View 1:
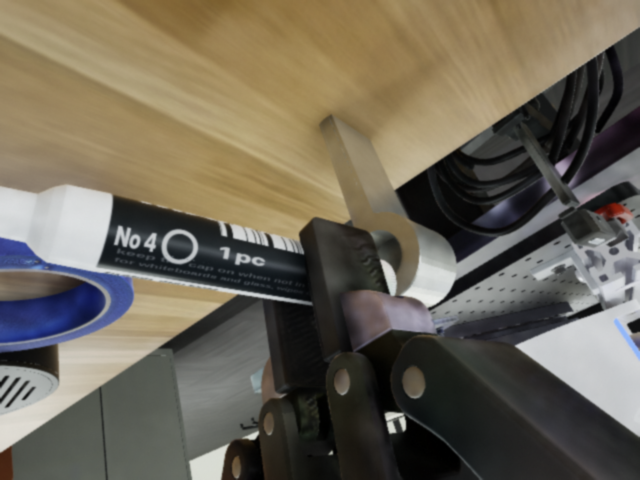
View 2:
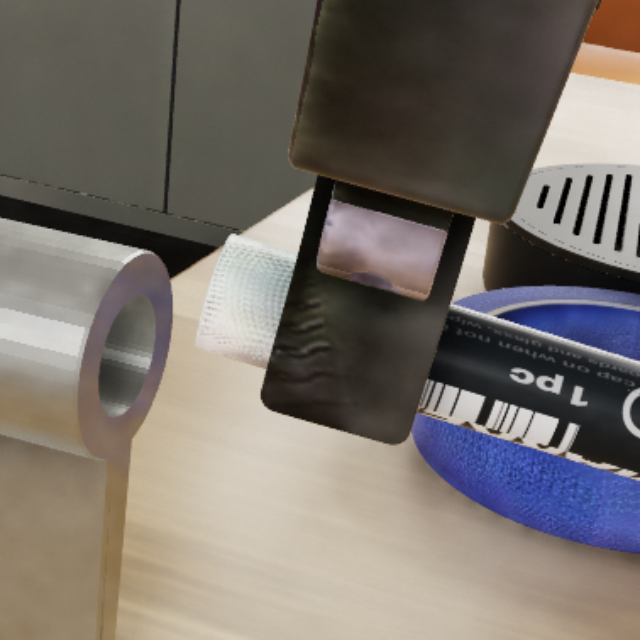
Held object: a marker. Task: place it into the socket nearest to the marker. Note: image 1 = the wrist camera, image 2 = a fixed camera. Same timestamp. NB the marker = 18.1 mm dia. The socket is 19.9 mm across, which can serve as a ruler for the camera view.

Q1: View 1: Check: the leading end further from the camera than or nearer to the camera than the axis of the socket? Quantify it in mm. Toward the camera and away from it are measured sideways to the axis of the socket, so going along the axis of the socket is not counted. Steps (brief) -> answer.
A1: View 1: leading end at x=376, y=287, socket at x=377, y=256
View 2: leading end at x=213, y=290, socket at x=128, y=356
Let g be the gap along the axis, d the offset away from view 1's camera, and s the offset downward in view 1
s ≈ 10.3 mm
In view 1 it looks -2.4 mm out along the axis: 0.54 g + 0.84 d - 0.05 s = -2.4
In view 2 it looks 10.0 mm out along the axis: 0.92 g + 0.38 d + 0.09 s = 10.0
Solving: g = 14.7 mm, d = -11.7 mm
So: 11.7 mm nearer
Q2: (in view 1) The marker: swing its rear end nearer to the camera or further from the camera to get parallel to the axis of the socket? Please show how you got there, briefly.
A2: If it were straight, the marker would be seen about 32° from end-on
It's seen about 47° from end-on
Its rear end leans 47 - 32 = 15° further from the camera, so its leading end points nearer to the camera
So: nearer
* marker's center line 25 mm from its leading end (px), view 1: x=312, y=274
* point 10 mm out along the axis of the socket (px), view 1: x=362, y=252
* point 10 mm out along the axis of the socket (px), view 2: x=185, y=370
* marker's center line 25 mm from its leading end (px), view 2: x=371, y=339
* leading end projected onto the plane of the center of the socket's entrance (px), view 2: x=126, y=270
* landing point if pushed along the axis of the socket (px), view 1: x=398, y=291
